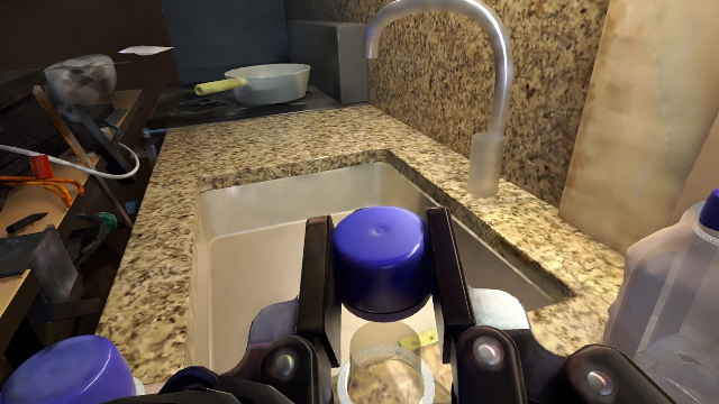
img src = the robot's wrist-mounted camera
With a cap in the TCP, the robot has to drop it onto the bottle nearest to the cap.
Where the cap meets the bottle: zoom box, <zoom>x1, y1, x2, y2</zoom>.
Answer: <zoom>250, 134, 520, 404</zoom>
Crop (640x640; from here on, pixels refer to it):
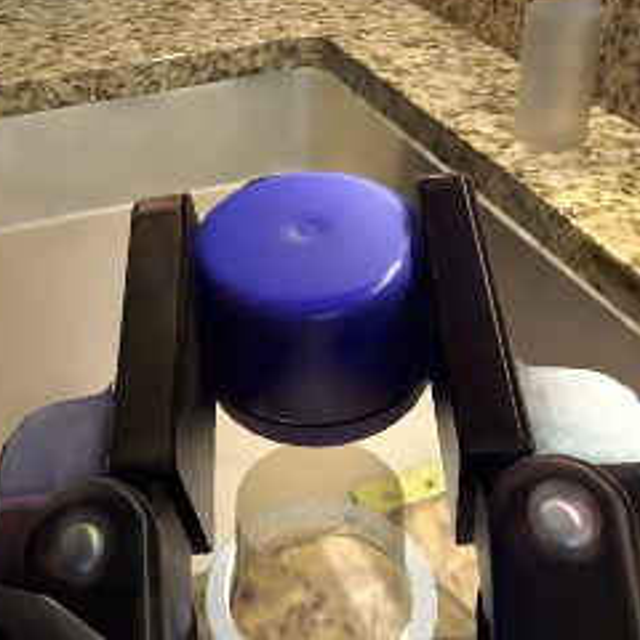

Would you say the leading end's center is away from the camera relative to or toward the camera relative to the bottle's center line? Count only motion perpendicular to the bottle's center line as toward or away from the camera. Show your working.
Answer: Leading end at (318, 360), bottle at (319, 499)
Gap along the axis ≈ 19.1 mm
Pushed straight on, it lands at (319, 467)
Its miss has a component of 31.7 px away from the camera
Scale that way ≈ 5.58 px/mm
Offset = 31.7 / 5.58 = 5.7 mm
Answer: Away

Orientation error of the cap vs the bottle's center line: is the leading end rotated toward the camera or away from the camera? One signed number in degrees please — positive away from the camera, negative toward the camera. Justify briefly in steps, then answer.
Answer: If it were straight, the cap would be seen about 50° from end-on
It's seen about 45° from end-on
Its top leans 50 - 45 = 5° toward the camera, so its leading end points away from the camera
Answer: 5

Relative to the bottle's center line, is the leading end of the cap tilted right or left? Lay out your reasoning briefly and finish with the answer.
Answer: Leading end at (318, 360)
20 mm back along its center line: (307, 240)
If it were straight, that would be at (317, 230)
The difference has a component of 10.2 px left
At about 8.34 px/mm, that's 10.2 / 8.34 = 1.2 mm
Its top leans asin(1.2 / 20) = 3° that way, so its leading end points right
Answer: Right
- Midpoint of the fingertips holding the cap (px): (308, 225)
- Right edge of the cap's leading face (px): (433, 356)
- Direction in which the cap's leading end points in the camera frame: [0.10, 0.84, 0.54]
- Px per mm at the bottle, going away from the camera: 5.8
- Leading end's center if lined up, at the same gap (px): (318, 390)
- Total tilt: 7°
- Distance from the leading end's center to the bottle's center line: 5.7 mm
